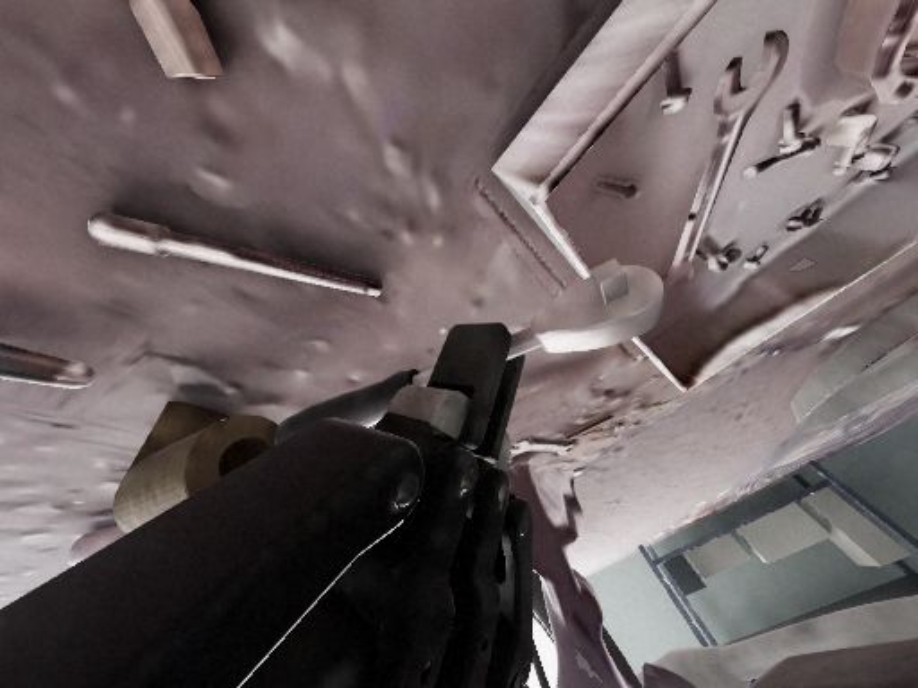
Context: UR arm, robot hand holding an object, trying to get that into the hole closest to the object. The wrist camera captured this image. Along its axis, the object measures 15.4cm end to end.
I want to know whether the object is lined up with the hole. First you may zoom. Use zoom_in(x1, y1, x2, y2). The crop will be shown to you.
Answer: zoom_in(200, 350, 440, 590)
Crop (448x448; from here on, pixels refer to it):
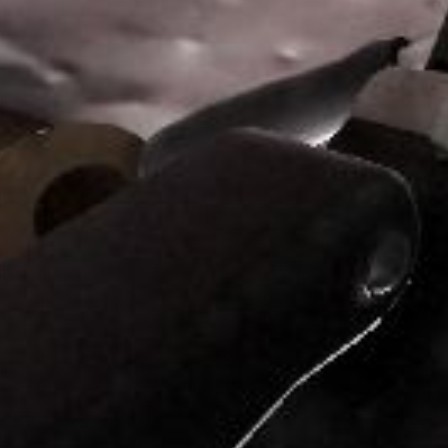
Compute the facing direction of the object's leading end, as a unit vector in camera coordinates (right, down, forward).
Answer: [-0.86, 0.38, 0.34]
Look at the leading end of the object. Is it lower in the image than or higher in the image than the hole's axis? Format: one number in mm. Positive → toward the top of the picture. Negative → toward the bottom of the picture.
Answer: 3.6
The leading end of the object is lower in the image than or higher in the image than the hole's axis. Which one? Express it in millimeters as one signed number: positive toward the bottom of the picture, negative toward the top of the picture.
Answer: -3.6
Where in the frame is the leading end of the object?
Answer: [157, 168]
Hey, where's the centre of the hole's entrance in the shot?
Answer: [88, 212]
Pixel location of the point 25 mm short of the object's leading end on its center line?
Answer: [229, 139]
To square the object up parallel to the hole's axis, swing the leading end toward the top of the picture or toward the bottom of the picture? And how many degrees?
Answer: 0°
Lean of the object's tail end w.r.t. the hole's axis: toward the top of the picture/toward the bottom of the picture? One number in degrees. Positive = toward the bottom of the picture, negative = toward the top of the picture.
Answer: 0
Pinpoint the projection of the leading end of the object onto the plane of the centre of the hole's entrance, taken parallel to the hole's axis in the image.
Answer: [117, 184]
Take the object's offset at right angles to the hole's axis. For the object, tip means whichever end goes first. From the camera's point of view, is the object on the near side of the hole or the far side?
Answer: The far side.
